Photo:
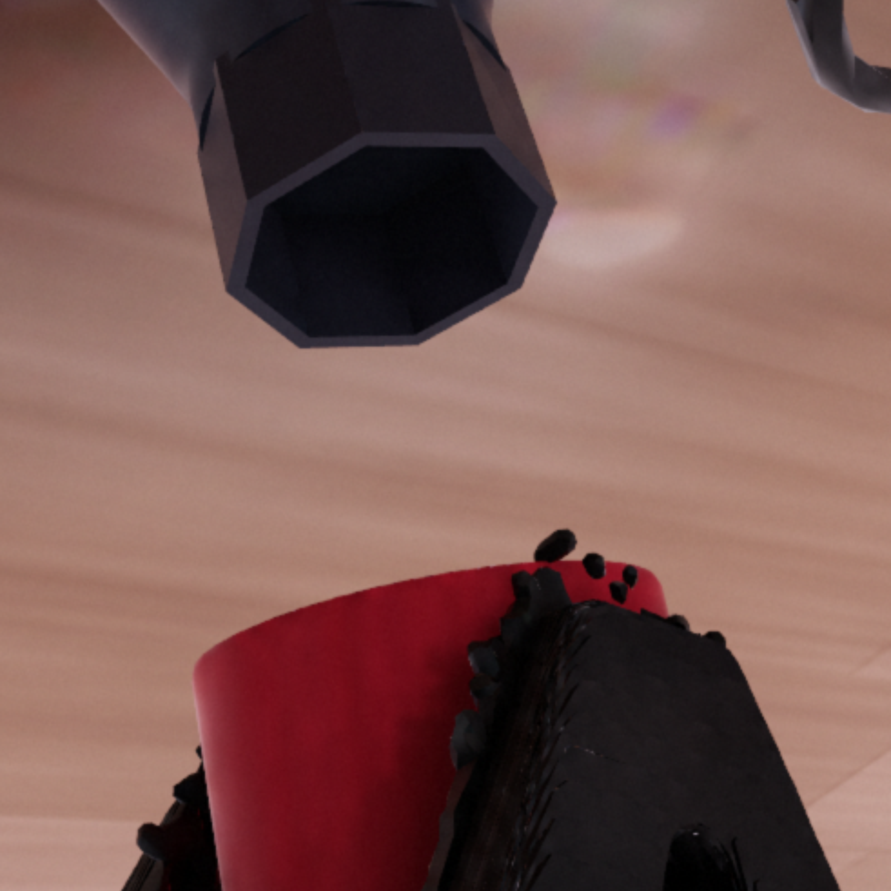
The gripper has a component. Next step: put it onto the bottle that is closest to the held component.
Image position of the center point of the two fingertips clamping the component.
(460, 675)

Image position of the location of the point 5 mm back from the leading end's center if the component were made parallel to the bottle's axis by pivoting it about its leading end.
(444, 694)

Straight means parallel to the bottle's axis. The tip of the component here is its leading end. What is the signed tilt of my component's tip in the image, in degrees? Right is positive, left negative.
4°

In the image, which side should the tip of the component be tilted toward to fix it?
Left

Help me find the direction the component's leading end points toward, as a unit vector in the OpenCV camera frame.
[-0.19, -0.93, 0.32]

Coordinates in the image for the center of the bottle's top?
(391, 247)

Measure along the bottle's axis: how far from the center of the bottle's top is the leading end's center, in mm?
33.1 mm

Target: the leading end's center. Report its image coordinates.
(427, 628)

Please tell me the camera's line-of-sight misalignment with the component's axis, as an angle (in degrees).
78°

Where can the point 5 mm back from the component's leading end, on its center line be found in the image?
(441, 701)

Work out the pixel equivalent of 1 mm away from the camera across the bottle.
8.2

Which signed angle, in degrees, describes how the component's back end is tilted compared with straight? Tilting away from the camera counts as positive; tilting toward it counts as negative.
+16°

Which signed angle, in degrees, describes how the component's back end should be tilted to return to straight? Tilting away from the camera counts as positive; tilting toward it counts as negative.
-16°

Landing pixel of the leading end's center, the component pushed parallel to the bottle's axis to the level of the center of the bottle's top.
(334, 261)
